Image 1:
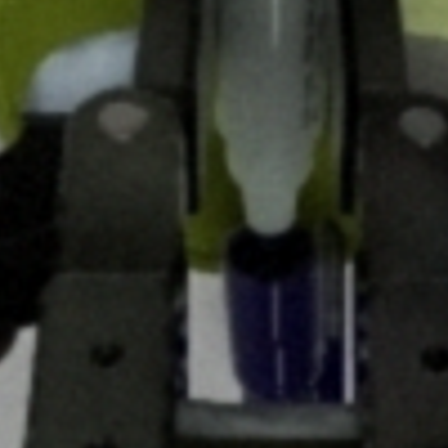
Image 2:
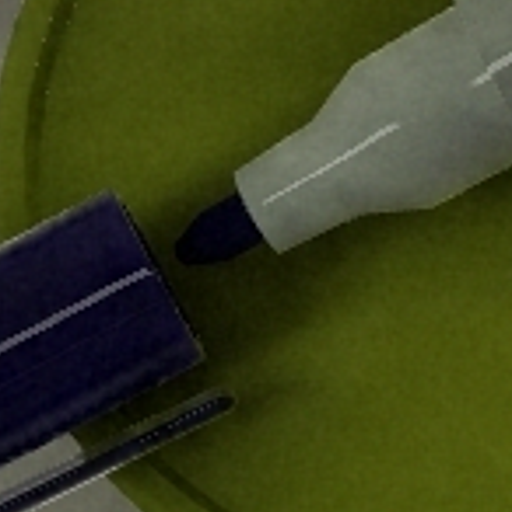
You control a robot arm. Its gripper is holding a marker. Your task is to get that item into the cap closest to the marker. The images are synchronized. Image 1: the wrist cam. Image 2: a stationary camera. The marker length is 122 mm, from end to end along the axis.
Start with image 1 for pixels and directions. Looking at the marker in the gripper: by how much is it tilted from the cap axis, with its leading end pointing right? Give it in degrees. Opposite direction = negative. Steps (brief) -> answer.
Leading end at (269,247)
30 mm back along its center line: (270,109)
If it were straight, that would be at (259,84)
The difference has a component of 9.4 px right
At about 7.11 px/mm, that's 9.4 / 7.11 = 1.3 mm
Its tail end leans asin(1.3 / 30) = 2° that way, so its leading end points left
=> -2
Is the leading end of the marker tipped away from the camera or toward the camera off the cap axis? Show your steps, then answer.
If it were straight, the marker would be seen about 49° from end-on
It's seen about 38° from end-on
Its tail end leans 49 - 38 = 11° toward the camera, so its leading end points away from the camera
=> away
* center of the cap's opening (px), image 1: (269,249)
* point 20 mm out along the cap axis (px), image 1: (262,144)
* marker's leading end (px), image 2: (175,258)
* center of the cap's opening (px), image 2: (160,272)
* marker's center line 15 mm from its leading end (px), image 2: (341,165)
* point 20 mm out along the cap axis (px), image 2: (383,153)
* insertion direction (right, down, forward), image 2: [-0.88, 0.47, 0.03]
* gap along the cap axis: 1.7 mm
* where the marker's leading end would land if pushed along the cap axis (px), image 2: (156,268)
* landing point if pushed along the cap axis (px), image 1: (270,256)
